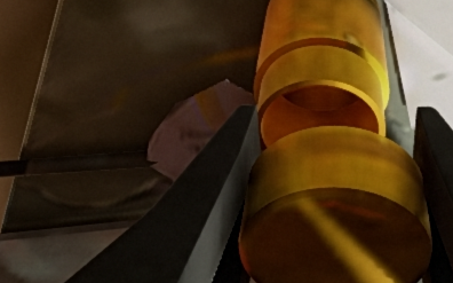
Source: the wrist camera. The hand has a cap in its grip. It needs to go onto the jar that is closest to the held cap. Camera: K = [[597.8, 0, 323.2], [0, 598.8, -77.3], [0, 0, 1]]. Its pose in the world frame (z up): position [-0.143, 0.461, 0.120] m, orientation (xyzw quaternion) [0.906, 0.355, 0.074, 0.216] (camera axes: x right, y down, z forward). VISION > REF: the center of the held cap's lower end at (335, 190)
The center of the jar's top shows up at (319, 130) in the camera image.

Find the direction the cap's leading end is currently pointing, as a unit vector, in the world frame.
[0.00, 0.01, -1.00]
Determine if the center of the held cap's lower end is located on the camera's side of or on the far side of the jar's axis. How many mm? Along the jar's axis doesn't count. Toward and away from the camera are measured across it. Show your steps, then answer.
Leading end at (335, 190), jar at (319, 130)
Gap along the axis ≈ 15.2 mm
Pushed straight on, it lands at (335, 121)
Its miss has a component of 9.7 px towards the camera
Scale that way ≈ 4.02 px/mm
Offset = 9.7 / 4.02 = 2.4 mm
Final answer: 2.4 mm to the camera's side
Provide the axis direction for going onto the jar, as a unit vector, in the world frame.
[0.00, 0.00, -1.00]
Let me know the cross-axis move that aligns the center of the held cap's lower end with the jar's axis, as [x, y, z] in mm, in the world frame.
[-0.5, -3.7, 0.0]
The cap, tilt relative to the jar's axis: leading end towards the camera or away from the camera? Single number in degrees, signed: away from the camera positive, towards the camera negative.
-1
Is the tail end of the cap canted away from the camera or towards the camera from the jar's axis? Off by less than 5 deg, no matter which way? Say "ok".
ok
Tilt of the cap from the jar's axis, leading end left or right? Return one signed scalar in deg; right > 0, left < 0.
0
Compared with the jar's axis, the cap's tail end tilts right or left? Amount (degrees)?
0 deg
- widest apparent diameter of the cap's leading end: 176 px
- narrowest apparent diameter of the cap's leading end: 121 px
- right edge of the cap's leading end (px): (423, 193)
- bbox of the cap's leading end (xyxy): [248, 125, 423, 247]
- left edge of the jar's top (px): (253, 129)
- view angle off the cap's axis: 51 deg
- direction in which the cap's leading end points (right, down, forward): [0.03, -0.45, 0.89]
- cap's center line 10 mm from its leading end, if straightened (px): (335, 248)
